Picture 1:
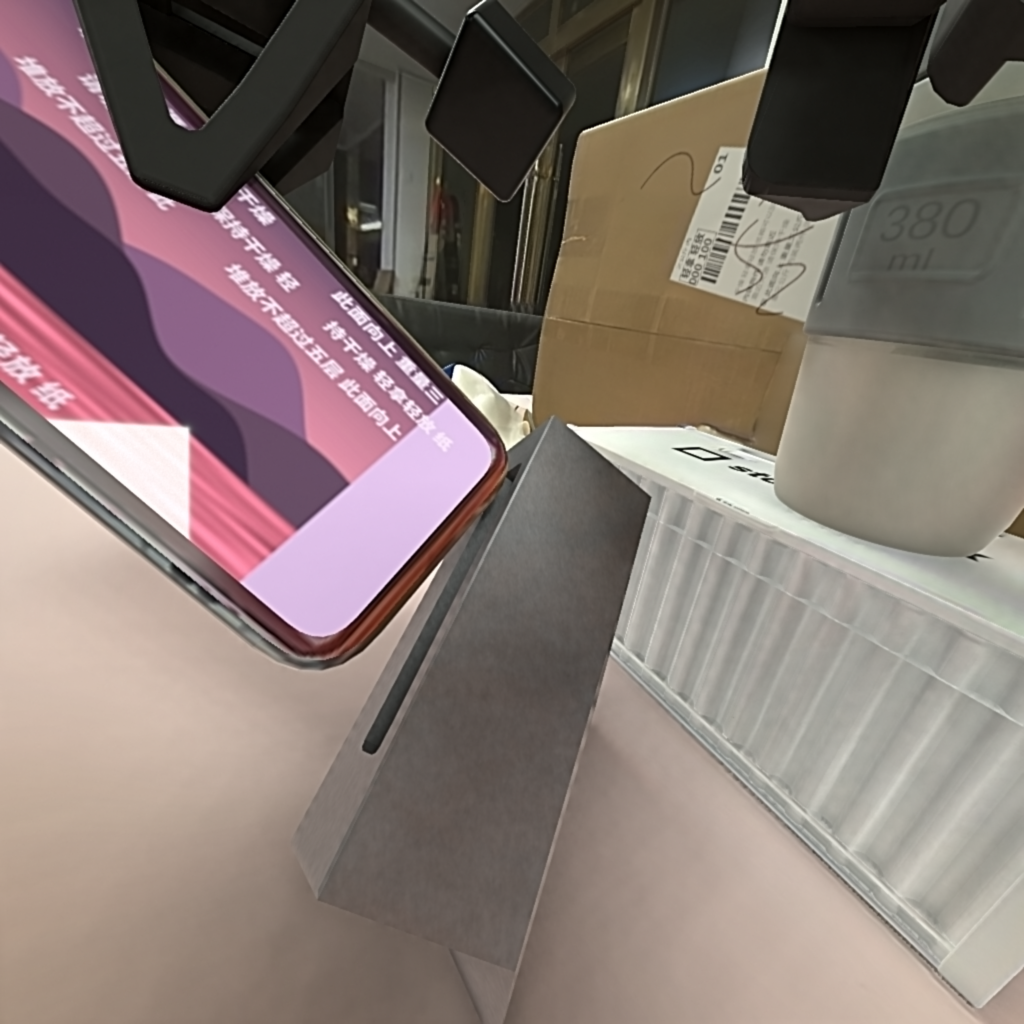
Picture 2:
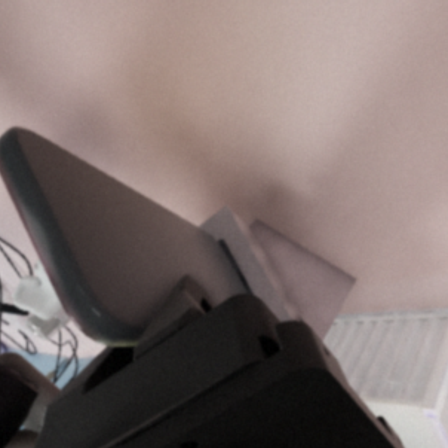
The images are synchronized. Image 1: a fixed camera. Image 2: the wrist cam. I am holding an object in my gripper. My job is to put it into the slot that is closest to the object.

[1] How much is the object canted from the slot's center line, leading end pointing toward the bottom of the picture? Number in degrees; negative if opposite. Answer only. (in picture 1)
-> 10
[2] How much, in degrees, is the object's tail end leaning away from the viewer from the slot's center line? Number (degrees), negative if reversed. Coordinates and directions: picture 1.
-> 3
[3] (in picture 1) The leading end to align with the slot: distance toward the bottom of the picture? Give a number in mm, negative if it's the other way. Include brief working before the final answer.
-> Leading end at [438, 561], slot at [453, 584]
Gap along the axis ≈ 6.2 mm
Pushed straight in, it lands at [459, 574]
Its miss has a component of 11.4 px toward the top of the picture
Scale that way ≈ 4.17 px/mm
Offset = 11.4 / 4.17 = 2.7 mm
Final answer: 2.7
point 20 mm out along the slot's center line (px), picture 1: [383, 539]
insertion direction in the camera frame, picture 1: [0.77, 0.57, 0.29]
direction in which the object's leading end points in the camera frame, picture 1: [0.68, 0.70, 0.20]
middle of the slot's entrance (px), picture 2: [239, 285]
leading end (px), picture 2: [236, 287]
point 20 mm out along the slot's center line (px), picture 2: [226, 277]
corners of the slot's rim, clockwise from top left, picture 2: [210, 247], [222, 237], [272, 329], [258, 338]
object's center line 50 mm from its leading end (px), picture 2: [206, 277]
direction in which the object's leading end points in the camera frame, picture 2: [0.32, 0.03, 0.95]
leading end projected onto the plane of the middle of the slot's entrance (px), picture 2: [240, 289]
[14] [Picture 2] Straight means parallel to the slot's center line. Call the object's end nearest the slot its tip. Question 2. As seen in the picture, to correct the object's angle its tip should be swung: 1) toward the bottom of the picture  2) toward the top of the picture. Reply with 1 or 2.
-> 1
